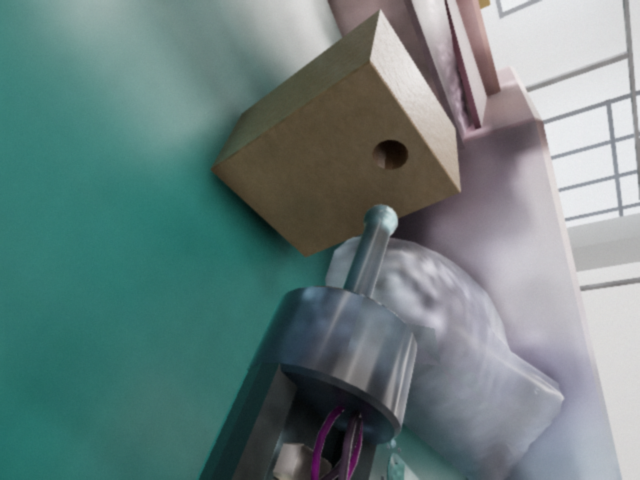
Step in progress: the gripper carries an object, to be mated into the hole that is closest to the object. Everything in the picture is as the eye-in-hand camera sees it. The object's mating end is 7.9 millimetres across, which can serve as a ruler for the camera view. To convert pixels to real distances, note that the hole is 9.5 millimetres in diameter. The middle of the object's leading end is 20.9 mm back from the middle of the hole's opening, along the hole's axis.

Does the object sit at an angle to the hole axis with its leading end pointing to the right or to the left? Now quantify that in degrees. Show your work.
Leading end at (384, 210)
50 mm back along its center line: (314, 421)
If it were straight, that would be at (363, 429)
The difference has a component of 49.7 px to the left
At about 6.42 px/mm, that's 49.7 / 6.42 = 7.7 mm
Its tail end leans asin(7.7 / 50) = 9° that way, so its leading end points to the right
=> right, 9°
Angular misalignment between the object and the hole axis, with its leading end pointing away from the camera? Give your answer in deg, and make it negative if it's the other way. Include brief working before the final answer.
If it were straight, the object would be seen about 42° from end-on
It's seen about 45° from end-on
Its tail end leans 45 - 42 = 3° further from the camera, so its leading end points nearer to the camera
=> -3
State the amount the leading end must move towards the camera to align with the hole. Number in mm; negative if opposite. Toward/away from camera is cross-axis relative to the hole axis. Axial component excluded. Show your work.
Leading end at (384, 210), hole at (390, 155)
Gap along the axis ≈ 20.9 mm
Pushed straight in, it lands at (389, 157)
Its miss has a component of 2.8 px further from the camera
Scale that way ≈ 3.15 px/mm
Offset = 2.8 / 3.15 = 0.9 mm
=> 0.9
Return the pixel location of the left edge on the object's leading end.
(370, 207)
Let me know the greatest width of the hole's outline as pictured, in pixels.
36 px
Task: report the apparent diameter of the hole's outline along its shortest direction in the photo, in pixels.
29 px
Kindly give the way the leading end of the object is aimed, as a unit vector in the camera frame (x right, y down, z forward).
[0.32, -0.72, 0.62]
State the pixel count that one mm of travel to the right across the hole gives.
3.8
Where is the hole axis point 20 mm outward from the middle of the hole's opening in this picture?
(385, 205)
